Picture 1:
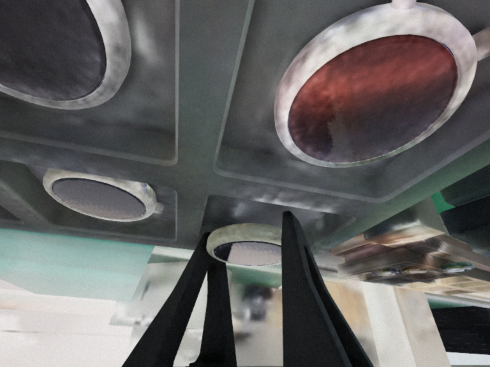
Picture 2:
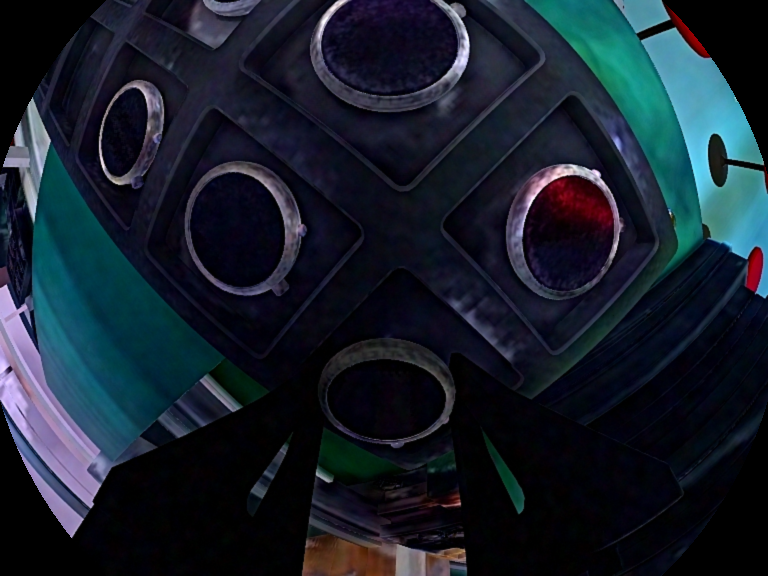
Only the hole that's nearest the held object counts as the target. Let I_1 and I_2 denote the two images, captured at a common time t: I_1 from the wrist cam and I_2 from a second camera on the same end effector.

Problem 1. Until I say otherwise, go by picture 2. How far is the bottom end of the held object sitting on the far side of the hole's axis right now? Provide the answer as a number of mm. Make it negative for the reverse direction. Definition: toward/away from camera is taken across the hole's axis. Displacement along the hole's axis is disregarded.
-0.1
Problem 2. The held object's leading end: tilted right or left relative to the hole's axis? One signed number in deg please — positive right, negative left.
-1
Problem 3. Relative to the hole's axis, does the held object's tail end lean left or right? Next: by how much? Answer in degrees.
1° right
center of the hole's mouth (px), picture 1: [264, 233]
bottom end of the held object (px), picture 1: [251, 239]
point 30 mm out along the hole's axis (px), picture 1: [264, 298]
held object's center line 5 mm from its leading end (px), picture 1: [251, 248]
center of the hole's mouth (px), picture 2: [407, 386]
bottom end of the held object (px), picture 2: [386, 389]
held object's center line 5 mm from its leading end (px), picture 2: [386, 400]
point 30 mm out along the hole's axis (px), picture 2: [408, 458]
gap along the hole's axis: 2.1 mm
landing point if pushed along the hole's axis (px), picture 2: [387, 385]
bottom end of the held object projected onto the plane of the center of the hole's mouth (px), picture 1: [251, 235]
